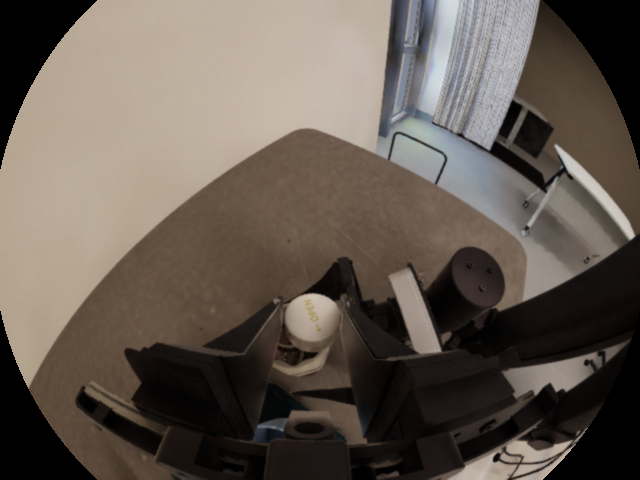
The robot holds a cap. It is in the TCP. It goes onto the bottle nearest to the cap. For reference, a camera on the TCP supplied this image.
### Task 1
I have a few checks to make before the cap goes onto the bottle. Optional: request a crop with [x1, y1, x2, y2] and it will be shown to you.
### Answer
[230, 260, 370, 400]
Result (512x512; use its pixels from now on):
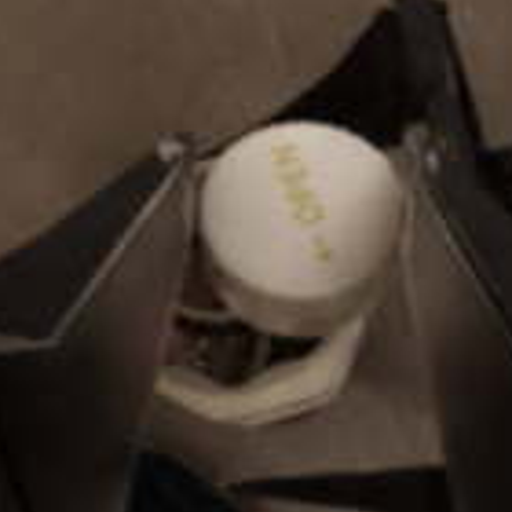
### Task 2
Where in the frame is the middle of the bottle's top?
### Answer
(209, 241)
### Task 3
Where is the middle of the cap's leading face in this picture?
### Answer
(301, 250)
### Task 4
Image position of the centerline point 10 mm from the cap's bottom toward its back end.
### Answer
(301, 220)
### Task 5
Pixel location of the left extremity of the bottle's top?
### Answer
(138, 238)
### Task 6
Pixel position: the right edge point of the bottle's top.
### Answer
(281, 243)
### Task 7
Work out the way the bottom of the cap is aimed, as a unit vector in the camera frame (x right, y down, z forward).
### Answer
[-0.03, 0.75, 0.66]
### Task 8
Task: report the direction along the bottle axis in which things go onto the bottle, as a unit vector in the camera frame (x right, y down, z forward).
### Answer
[-0.02, 0.57, 0.82]
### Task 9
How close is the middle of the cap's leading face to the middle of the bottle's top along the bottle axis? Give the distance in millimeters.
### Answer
Hard to tell from nearly end-on: roughly 8 to 24 mm. A look from the side would settle it.
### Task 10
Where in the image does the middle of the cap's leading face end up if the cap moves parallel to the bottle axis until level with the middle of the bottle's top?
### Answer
(302, 263)
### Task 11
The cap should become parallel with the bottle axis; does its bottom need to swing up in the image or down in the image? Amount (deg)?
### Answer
14° up
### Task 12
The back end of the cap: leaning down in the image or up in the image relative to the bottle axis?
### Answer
Up
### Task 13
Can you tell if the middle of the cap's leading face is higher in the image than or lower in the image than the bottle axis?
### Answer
Lower
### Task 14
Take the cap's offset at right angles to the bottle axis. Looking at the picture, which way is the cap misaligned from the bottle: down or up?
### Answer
Down
